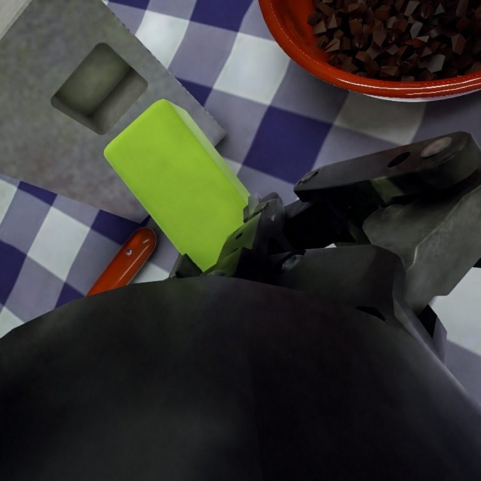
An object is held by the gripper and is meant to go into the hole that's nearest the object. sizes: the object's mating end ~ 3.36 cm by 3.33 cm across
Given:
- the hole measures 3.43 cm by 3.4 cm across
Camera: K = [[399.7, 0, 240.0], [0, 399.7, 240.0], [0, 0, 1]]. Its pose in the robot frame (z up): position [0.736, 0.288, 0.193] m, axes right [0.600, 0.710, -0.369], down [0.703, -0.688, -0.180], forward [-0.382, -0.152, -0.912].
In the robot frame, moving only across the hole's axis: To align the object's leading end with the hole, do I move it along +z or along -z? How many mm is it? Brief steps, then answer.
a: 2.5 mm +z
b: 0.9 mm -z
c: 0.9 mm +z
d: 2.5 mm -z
Move right ≈ -4.1 mm, along [0.00, 0.98, -0.18]
Move farther from the camera ≈ -1.8 mm, along [0.00, -0.18, -0.98]
z: -4.1 × -0.18 + -1.8 × -0.98 = 2.5 mm
So: a
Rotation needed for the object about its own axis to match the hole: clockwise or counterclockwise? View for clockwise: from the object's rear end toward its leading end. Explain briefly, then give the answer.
Across its leading end, its midline runs from (116, 152) to (173, 101)
Matched to the hole, that would run from (115, 152) to (173, 102)
So it's rolled about 2° counterclockwise
So: clockwise
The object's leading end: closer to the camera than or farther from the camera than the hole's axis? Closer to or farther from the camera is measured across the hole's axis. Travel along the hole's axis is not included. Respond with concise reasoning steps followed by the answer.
Leading end at (144, 127), hole at (102, 93)
Gap along the axis ≈ 28.3 mm
Pushed straight in, it lands at (111, 89)
Its miss has a component of 3.5 px farther from the camera
Scale that way ≈ 1.91 px/mm
Offset = 3.5 / 1.91 = 1.8 mm
So: farther
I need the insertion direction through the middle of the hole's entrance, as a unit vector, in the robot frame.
[-1.00, 0.00, 0.00]
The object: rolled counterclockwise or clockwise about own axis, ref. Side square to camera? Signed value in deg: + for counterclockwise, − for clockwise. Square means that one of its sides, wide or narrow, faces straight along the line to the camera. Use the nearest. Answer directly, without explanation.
13
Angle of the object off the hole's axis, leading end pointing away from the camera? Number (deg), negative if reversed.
-26
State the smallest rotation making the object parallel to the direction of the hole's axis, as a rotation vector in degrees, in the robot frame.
[0, -25, 7]
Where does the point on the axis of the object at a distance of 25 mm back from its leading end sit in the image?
(181, 175)
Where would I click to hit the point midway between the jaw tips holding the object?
(233, 238)
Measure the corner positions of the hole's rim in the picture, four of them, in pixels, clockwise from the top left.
(101, 38), (150, 84), (103, 137), (46, 103)
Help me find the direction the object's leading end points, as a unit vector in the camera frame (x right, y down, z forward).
[-0.61, -0.79, -0.06]
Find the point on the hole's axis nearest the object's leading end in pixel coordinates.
(134, 131)
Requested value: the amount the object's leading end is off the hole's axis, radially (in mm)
4.5
